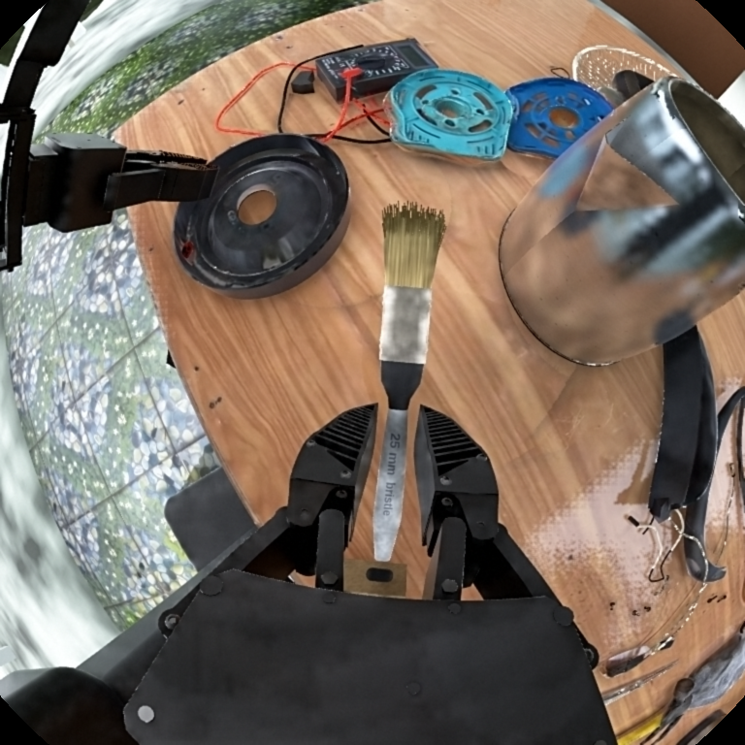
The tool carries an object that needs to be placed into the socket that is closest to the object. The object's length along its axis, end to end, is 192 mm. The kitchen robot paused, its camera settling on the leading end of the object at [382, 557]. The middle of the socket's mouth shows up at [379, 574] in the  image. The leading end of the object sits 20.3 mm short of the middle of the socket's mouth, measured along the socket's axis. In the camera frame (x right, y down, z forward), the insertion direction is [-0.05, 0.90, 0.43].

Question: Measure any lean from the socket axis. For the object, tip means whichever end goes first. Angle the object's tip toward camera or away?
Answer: away
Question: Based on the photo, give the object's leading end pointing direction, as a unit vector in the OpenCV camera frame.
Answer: [-0.07, 0.98, 0.19]
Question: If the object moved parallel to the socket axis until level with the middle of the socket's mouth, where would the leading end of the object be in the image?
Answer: [380, 574]
